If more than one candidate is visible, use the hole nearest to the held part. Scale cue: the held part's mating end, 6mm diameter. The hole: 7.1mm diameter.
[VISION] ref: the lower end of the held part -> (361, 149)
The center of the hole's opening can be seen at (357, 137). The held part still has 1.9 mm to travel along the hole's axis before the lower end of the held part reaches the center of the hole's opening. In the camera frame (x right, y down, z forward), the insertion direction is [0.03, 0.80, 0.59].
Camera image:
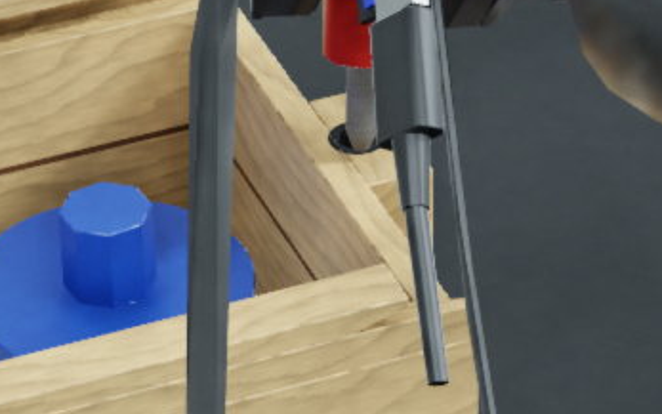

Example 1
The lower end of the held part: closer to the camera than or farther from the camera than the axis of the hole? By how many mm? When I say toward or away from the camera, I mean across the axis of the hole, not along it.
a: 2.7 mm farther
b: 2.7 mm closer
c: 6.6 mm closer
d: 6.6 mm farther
c
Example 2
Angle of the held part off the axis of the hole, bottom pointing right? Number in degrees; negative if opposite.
-2
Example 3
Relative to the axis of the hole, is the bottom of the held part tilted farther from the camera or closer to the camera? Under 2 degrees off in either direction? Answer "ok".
closer
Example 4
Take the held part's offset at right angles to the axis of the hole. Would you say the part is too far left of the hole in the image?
No
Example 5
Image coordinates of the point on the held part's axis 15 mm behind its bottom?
(363, 72)
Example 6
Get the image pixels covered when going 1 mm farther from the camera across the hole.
3.0
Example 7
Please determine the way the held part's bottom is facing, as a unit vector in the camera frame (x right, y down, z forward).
[-0.01, 0.93, 0.36]
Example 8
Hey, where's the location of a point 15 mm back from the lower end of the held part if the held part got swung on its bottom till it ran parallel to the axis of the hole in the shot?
(360, 81)
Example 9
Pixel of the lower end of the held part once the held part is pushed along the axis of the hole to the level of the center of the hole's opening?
(361, 157)
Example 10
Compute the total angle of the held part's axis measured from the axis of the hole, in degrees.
15
